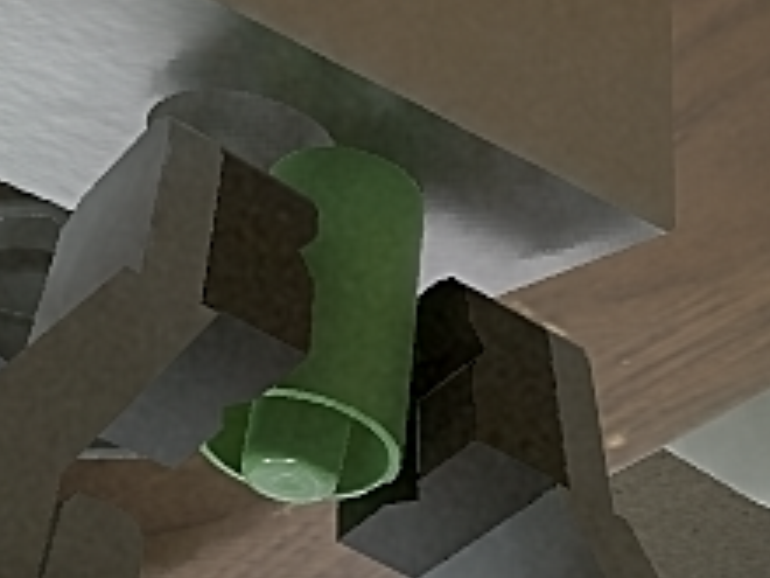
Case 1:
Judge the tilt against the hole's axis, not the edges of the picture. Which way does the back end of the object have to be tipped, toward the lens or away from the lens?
Away from the lens
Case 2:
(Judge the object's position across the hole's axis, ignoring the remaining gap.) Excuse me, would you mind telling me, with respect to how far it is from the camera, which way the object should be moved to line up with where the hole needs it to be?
Nearer the camera
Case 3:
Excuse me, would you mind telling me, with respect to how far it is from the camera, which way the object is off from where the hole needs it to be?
Too far from the camera
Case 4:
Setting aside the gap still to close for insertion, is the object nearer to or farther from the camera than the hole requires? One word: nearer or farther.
farther
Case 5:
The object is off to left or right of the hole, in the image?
Right
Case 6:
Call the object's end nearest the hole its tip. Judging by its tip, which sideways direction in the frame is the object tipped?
Right
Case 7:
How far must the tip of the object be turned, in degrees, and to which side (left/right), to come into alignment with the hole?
2 degrees, left
